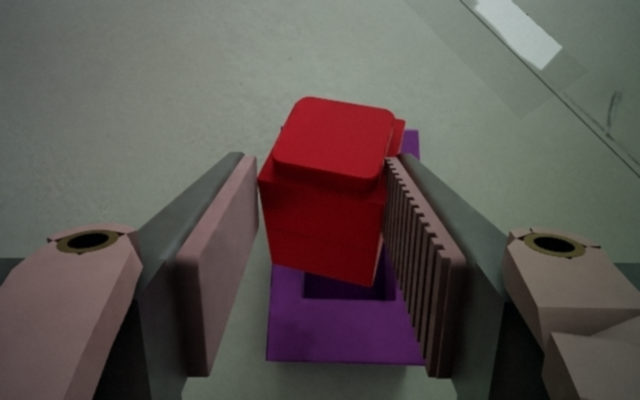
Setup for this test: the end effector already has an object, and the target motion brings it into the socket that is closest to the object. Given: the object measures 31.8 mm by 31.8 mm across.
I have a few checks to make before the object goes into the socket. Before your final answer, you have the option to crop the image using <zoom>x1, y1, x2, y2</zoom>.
<zoom>200, 70, 460, 330</zoom>
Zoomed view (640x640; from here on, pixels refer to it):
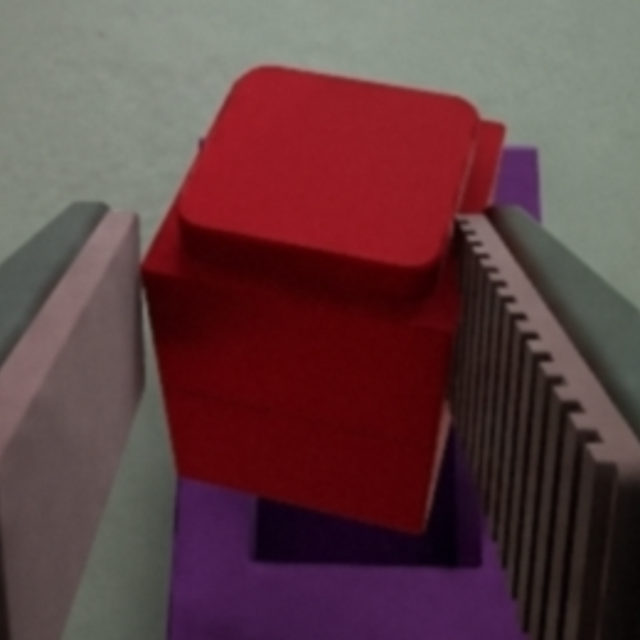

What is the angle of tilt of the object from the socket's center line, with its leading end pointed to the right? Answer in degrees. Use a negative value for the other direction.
1

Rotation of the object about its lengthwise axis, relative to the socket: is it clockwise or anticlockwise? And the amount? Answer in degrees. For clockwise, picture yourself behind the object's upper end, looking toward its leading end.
14° clockwise

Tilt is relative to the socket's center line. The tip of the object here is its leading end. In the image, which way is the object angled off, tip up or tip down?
Tip down

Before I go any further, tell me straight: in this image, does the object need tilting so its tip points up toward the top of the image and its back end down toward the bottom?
Yes

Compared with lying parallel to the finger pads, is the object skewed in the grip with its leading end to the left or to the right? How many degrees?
1° right

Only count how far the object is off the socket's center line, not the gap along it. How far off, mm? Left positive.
6.4 mm

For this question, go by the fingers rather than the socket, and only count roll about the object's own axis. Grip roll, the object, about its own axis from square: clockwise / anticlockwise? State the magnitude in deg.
16° clockwise

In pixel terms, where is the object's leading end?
(329, 404)

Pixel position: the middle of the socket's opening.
(365, 450)

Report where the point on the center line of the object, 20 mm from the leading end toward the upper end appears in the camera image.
(331, 305)

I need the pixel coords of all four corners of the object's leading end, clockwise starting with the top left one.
(250, 293), (469, 339), (423, 536), (174, 476)

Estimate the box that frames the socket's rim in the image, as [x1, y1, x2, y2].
[247, 340, 482, 568]

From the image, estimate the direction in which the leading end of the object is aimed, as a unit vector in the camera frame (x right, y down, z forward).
[0.01, 0.64, 0.77]

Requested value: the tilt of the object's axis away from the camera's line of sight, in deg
36

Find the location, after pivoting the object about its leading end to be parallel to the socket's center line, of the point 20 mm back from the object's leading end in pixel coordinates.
(334, 357)

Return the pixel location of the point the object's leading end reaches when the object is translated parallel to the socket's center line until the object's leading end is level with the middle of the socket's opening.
(324, 451)
